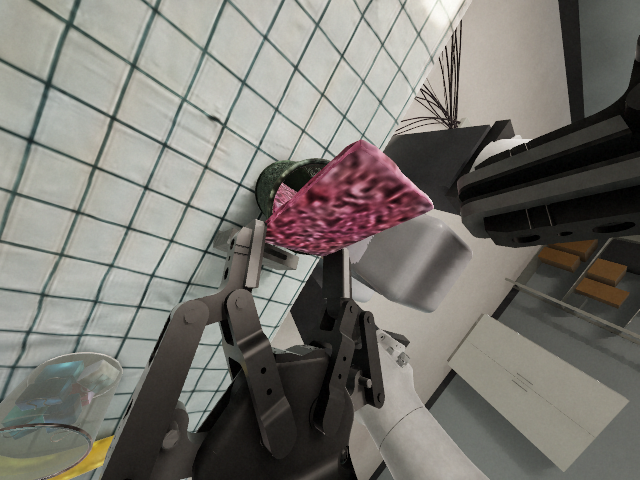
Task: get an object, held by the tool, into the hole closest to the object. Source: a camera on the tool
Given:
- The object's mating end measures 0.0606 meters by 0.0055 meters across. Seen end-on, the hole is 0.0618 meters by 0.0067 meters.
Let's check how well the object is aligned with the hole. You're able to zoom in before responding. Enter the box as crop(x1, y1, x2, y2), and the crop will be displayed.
crop(130, 30, 510, 410)
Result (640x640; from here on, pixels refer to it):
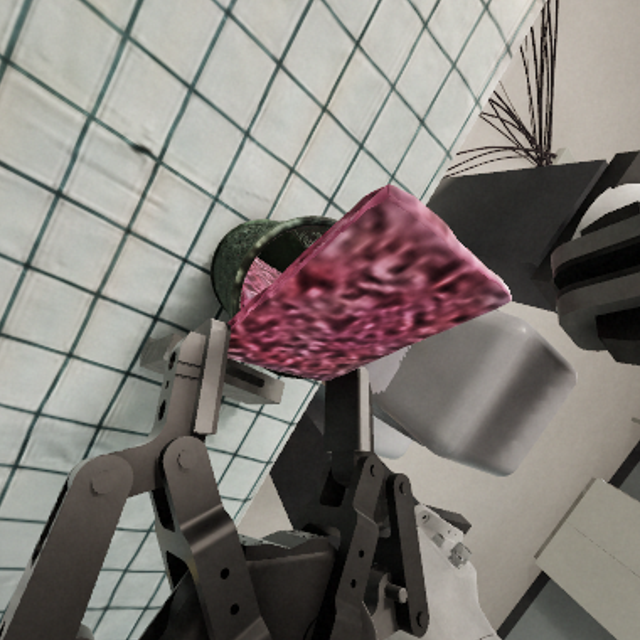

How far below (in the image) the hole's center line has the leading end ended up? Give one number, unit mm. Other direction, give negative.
1.6

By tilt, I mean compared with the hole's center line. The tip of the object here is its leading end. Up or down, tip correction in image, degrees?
Up 13.1°

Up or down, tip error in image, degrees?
Down 13.1°

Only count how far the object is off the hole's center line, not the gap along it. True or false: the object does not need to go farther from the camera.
False

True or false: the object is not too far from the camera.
True

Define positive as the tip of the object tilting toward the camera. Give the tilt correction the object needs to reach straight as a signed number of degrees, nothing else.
2.2

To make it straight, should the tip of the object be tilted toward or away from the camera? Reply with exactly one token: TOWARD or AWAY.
TOWARD

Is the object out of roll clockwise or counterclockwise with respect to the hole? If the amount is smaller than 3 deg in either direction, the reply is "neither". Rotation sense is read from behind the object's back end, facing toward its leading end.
counterclockwise

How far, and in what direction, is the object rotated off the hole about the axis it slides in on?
6.7 degrees counterclockwise

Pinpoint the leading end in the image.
[271, 365]

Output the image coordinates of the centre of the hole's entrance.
[228, 369]

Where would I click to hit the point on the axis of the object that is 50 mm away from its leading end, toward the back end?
[350, 318]

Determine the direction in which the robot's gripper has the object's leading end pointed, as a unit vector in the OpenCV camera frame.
[-0.63, 0.34, 0.70]

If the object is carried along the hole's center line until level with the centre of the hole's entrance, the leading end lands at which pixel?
[186, 379]

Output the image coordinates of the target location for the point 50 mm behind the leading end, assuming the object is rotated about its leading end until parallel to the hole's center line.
[362, 350]
